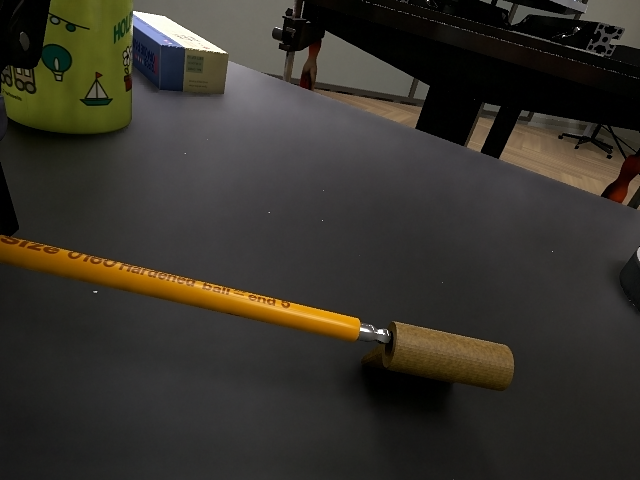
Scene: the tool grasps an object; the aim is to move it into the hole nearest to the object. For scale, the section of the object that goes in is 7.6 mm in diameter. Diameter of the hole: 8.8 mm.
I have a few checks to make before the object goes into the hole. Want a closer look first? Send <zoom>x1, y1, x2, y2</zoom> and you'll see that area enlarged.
<zoom>280, 280, 400, 400</zoom>
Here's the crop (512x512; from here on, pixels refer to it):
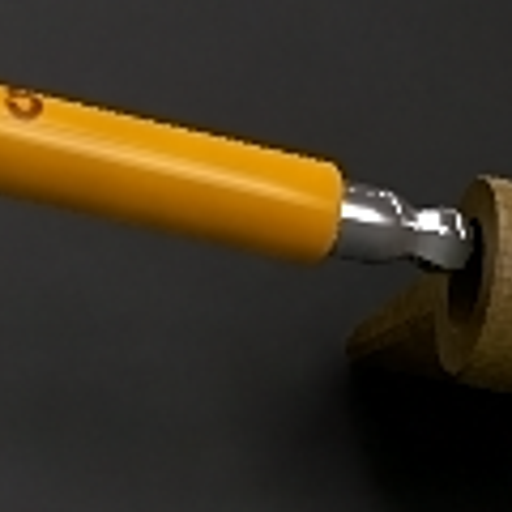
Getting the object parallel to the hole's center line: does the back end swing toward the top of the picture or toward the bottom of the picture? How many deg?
down, 1°
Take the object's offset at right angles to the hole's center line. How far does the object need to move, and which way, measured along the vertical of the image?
2.0 mm toward the bottom
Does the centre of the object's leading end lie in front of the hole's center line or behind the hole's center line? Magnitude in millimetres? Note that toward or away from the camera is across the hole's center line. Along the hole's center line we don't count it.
in front, 2.2 mm
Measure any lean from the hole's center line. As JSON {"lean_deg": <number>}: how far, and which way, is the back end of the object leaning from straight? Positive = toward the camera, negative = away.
{"lean_deg": 5}
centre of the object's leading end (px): (464, 246)
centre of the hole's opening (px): (465, 274)
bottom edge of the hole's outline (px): (456, 332)
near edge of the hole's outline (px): (481, 278)
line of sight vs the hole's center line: 74°
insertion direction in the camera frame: [0.97, 0.22, 0.08]
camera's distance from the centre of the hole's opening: 14.5 cm
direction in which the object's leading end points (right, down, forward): [0.95, 0.25, 0.17]
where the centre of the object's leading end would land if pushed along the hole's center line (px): (478, 249)
